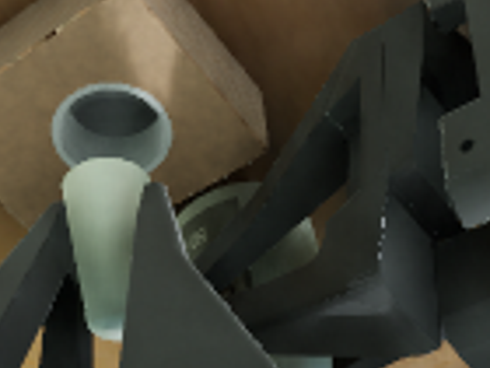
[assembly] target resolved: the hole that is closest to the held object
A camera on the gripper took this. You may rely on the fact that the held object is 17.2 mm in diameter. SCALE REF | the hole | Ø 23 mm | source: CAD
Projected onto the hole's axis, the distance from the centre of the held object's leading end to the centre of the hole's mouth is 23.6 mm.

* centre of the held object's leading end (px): [106, 185]
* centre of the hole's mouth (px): [111, 134]
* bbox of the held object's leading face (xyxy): [62, 156, 150, 212]
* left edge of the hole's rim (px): [59, 129]
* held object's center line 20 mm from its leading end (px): [108, 271]
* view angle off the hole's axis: 35.1°
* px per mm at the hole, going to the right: 4.6
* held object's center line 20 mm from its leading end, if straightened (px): [99, 255]
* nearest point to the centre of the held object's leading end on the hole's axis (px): [105, 202]
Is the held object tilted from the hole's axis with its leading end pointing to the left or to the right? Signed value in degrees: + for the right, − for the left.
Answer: -5.0
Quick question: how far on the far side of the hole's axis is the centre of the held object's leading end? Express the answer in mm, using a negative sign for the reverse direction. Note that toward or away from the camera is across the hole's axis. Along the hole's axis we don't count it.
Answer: -4.3
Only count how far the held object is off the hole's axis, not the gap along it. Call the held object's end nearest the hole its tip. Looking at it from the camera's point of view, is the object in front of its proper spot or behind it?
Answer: front
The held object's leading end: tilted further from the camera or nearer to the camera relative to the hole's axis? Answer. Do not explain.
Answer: nearer
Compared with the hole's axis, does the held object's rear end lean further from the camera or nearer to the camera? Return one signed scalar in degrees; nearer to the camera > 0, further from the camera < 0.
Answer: -12.3
